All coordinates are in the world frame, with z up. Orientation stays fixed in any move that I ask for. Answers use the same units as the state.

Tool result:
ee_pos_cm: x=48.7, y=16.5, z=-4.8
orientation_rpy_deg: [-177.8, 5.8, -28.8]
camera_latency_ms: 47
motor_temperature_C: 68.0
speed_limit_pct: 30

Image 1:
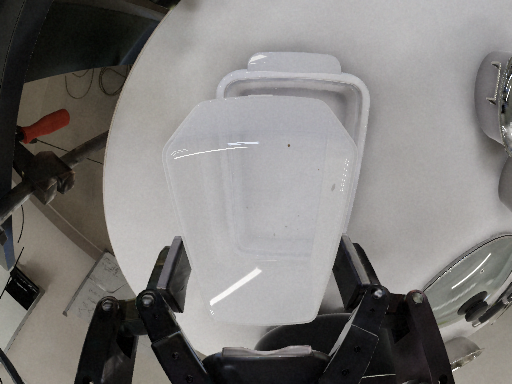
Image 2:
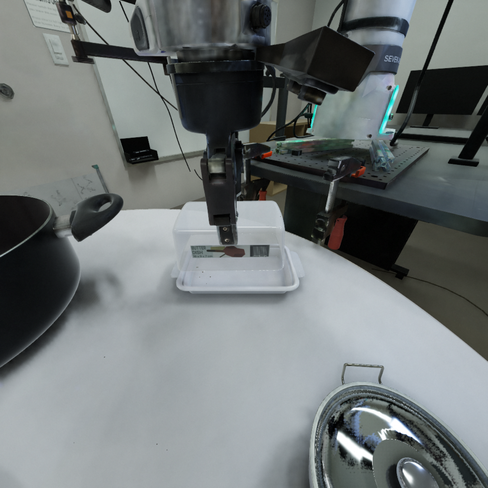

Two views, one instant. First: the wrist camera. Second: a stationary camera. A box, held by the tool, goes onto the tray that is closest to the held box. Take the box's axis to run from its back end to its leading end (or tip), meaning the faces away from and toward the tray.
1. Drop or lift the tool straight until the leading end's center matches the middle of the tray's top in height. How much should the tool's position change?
x=0.0, y=0.0, z=-0.8
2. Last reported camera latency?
47 ms
